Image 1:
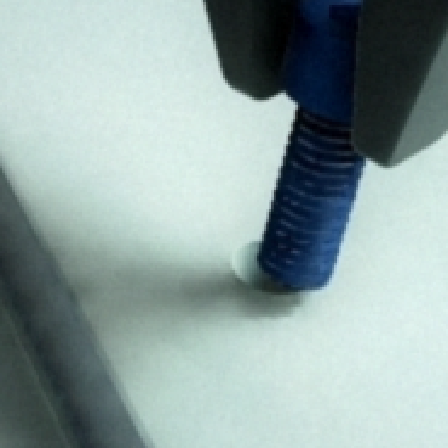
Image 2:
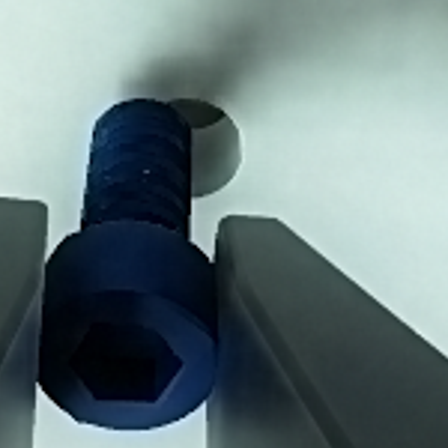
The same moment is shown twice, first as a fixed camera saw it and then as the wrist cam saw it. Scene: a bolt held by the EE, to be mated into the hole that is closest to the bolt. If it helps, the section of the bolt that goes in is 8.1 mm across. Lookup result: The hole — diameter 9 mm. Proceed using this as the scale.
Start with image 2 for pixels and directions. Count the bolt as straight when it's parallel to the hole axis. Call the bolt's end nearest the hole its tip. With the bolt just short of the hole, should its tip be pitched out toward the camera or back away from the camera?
Back away from the camera

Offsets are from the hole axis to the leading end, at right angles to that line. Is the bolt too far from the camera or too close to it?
Too close to the camera, by 2.3 mm.

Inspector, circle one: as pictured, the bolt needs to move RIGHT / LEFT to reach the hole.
Right

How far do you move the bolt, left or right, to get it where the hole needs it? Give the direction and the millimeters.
3.7 mm right
